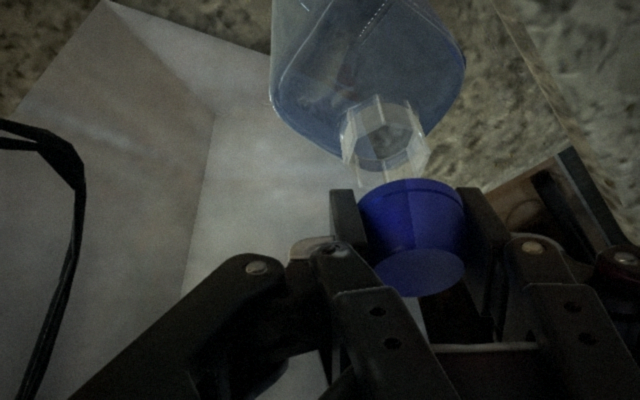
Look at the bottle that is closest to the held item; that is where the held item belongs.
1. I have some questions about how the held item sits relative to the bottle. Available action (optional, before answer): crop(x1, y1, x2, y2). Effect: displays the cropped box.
crop(250, 80, 510, 340)
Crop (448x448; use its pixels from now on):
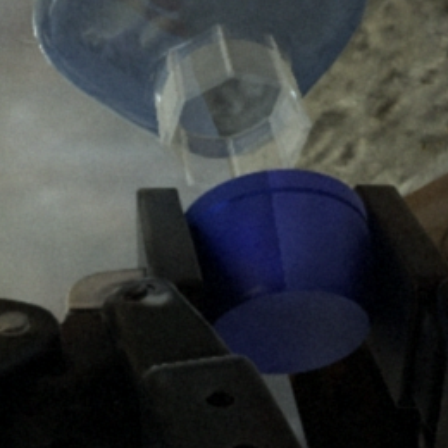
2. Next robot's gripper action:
Tilt the held item's tail end 4° right and 14° towards the camera, pivoting on its leading end. Shift the held item 1.6 mm left and 10.8 mm towards the camera. Then push it straight on.
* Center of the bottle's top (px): [237, 136]
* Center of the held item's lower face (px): [270, 225]
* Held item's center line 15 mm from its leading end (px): [282, 300]
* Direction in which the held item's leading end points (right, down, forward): [-0.03, -0.78, 0.62]
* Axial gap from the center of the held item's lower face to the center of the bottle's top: 12.7 mm
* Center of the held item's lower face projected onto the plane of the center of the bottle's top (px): [258, 181]
